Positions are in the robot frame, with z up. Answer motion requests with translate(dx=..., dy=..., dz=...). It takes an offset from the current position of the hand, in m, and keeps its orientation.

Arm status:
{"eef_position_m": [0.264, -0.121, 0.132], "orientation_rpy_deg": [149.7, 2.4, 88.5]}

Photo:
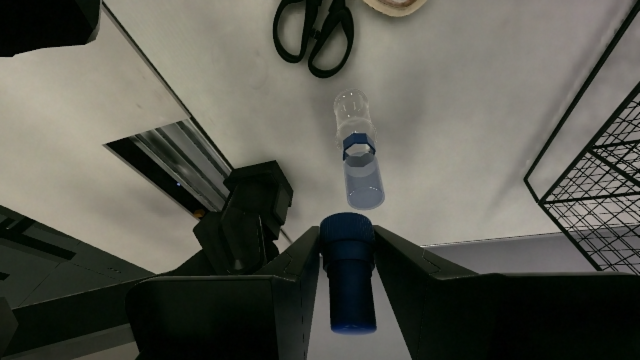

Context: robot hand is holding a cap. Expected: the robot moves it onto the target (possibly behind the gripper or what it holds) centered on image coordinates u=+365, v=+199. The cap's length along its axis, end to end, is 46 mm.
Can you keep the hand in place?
translate(dx=0.000, dy=0.000, dz=0.000)
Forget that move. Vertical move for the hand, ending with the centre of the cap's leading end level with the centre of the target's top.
translate(dx=0.000, dy=0.000, dz=-0.012)
